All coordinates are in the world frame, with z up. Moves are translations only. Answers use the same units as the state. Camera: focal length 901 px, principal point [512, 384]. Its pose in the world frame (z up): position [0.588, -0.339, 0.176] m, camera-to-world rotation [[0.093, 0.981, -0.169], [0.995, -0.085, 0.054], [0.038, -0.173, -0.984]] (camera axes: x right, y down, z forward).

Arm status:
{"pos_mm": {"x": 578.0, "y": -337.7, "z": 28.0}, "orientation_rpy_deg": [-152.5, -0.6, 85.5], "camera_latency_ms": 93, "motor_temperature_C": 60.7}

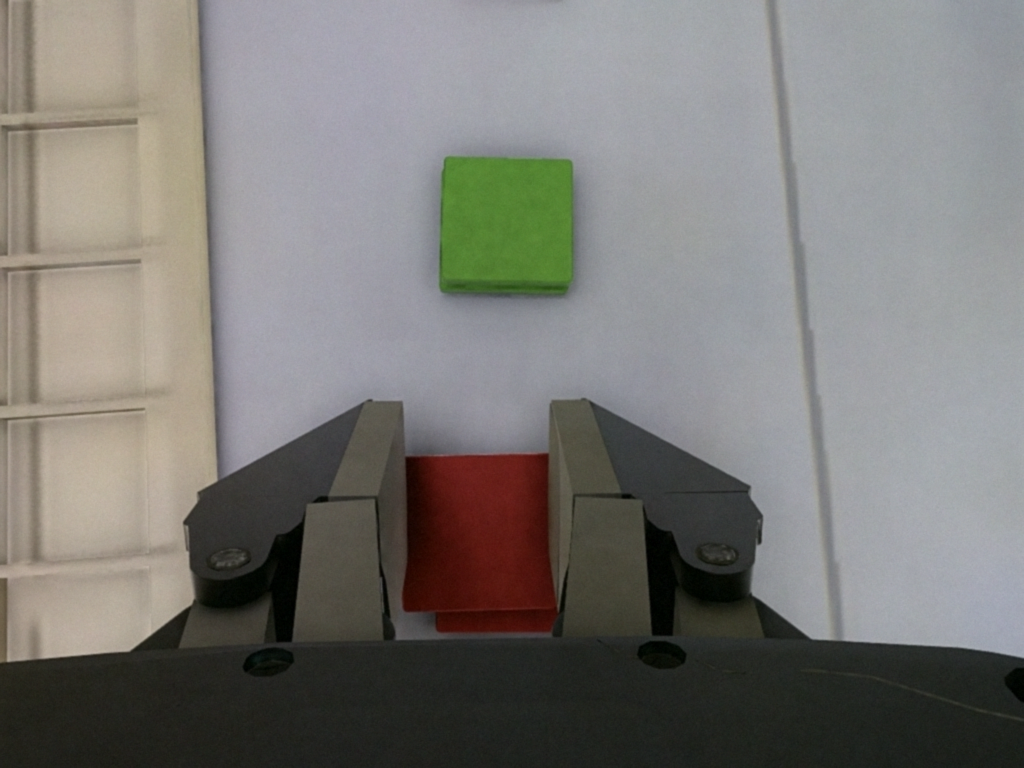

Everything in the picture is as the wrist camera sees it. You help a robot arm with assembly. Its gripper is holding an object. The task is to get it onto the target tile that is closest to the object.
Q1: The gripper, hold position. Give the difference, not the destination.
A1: {"x": 0.0, "y": 0.0, "z": 0.0}

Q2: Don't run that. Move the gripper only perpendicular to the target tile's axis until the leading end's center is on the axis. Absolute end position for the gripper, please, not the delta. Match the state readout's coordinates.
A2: {"x": 584.1, "y": -333.2, "z": 28.0}
